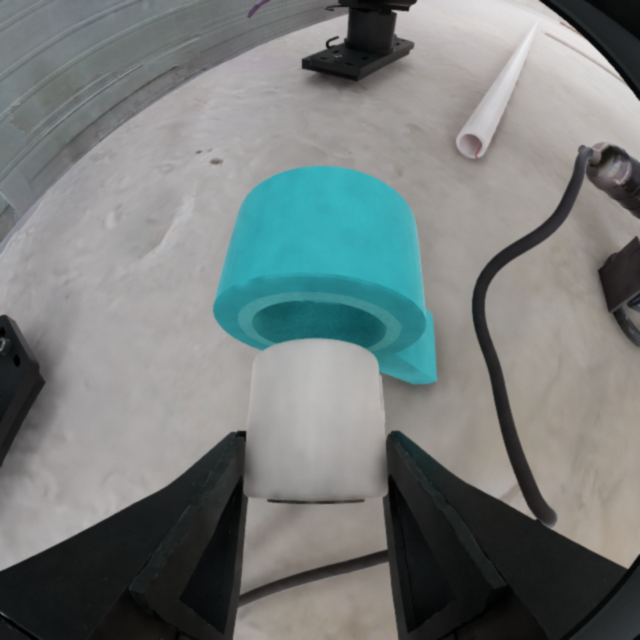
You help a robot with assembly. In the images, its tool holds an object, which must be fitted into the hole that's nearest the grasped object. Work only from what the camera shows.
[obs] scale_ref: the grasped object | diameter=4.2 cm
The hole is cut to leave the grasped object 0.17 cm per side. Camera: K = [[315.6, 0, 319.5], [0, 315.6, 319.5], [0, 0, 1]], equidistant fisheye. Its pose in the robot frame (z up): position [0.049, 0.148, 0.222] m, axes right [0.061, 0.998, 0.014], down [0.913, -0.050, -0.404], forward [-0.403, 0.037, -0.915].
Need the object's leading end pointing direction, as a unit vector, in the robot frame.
[-0.99, 0.06, -0.14]
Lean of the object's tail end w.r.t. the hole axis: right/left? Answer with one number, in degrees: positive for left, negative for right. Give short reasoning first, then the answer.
Leading end at (315,366)
30 mm back along its center line: (315,456)
If it were straight, that would be at (308,457)
The difference has a component of 6.9 px right
At about 3.26 px/mm, that's 6.9 / 3.26 = 2.1 mm
Its tail end leans asin(2.1 / 30) = 4° that way, so its leading end points left
Answer: -4
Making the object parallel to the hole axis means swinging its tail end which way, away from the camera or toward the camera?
Away
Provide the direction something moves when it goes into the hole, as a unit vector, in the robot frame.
[-0.99, 0.13, 0.00]
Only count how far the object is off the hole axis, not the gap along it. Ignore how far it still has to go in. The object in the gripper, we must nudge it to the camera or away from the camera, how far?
To the camera, 2.5 mm.
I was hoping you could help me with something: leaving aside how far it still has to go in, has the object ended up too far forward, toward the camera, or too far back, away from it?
back
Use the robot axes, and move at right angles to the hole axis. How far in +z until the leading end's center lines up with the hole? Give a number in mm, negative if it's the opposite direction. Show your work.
Move right ≈ 0.0 mm, along [0.13, 0.99, -0.02]
Move away from the camera ≈ -2.5 mm, along [0.00, -0.02, -1.00]
z: 0.0 × -0.02 + -2.5 × -1.0 = 2.5 mm
Answer: 2.5
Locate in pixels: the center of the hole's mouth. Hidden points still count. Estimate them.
(318,331)
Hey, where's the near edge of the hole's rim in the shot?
(321,300)
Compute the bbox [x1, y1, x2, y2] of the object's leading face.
[253, 336, 377, 387]
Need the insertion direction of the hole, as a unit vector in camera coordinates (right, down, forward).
[0.07, -0.91, 0.40]
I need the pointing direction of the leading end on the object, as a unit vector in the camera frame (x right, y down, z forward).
[0.00, -0.85, 0.53]
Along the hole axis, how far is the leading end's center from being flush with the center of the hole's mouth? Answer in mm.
11.6 mm
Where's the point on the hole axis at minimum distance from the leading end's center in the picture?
(315,364)
